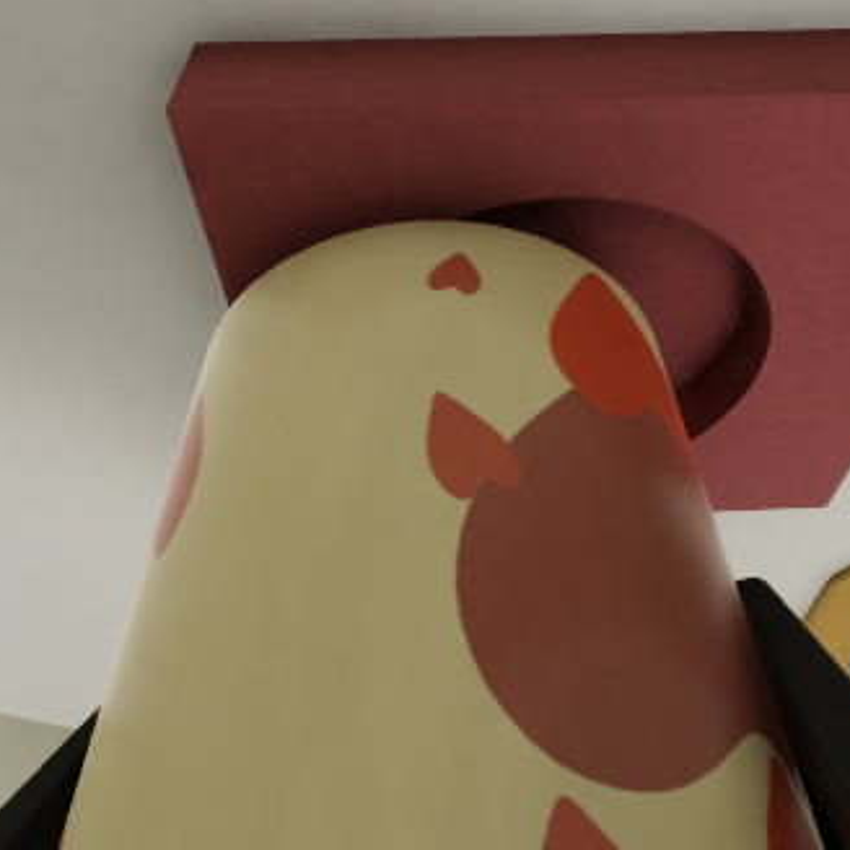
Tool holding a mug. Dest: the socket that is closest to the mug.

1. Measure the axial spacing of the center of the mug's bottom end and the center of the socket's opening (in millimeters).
3.7
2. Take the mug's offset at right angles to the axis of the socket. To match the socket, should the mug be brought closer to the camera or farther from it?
Farther
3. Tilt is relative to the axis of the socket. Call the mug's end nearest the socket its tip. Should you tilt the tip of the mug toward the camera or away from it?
toward
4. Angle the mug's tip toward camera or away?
toward
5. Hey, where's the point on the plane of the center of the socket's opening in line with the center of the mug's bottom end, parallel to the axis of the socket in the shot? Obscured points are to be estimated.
[435, 372]
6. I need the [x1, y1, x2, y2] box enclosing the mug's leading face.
[213, 216, 650, 508]
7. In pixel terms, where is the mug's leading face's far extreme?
[454, 507]
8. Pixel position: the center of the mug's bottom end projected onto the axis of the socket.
[551, 385]
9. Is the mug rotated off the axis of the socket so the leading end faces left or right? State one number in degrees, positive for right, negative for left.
-1
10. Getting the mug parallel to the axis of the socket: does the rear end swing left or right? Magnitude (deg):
1° left
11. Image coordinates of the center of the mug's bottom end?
[436, 388]
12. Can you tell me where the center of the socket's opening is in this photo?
[549, 369]
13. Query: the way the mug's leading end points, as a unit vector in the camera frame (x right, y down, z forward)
[-0.05, -0.67, 0.74]
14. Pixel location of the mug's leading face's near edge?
[409, 215]
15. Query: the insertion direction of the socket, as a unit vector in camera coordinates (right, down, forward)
[-0.04, -0.70, 0.71]
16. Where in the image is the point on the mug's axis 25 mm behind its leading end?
[438, 508]
